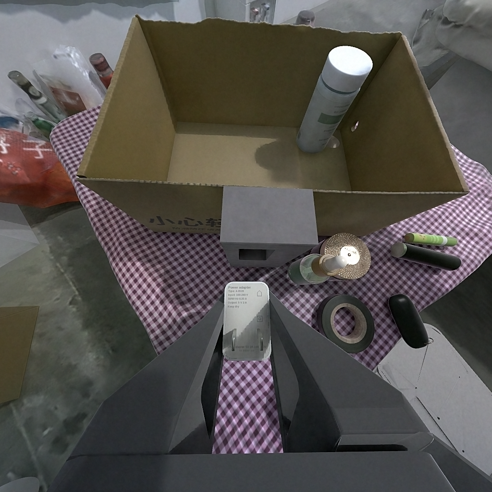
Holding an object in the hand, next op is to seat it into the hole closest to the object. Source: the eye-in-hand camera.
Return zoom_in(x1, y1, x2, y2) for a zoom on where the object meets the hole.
zoom_in(160, 210, 330, 380)
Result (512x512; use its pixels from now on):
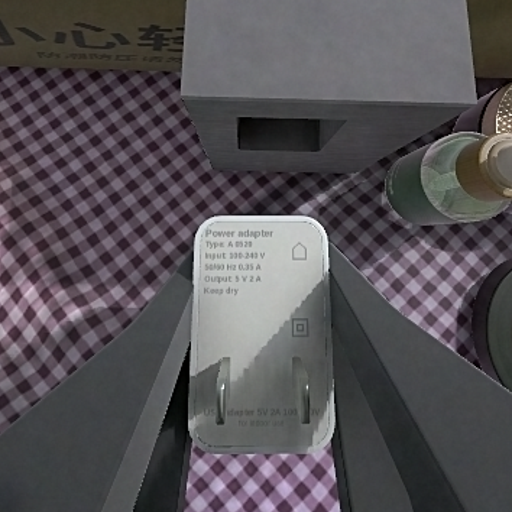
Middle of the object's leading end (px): [259, 220]
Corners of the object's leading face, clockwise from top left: [202, 215], [319, 215], [298, 224], [218, 224]
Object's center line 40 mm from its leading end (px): [259, 409]
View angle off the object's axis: 87°
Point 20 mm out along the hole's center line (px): [284, 207]
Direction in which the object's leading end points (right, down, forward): [0.00, -0.96, 0.28]
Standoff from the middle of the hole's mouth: 24.3 mm
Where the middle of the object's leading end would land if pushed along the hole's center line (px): [261, 122]
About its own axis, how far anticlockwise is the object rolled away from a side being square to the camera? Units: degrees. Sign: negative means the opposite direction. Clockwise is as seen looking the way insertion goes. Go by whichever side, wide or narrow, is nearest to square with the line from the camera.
-1
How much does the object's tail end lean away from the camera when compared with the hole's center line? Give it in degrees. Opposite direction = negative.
-1
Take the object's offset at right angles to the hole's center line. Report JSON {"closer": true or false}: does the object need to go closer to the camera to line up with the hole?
{"closer": false}
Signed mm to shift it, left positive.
-6.3 mm
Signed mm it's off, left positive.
6.3 mm
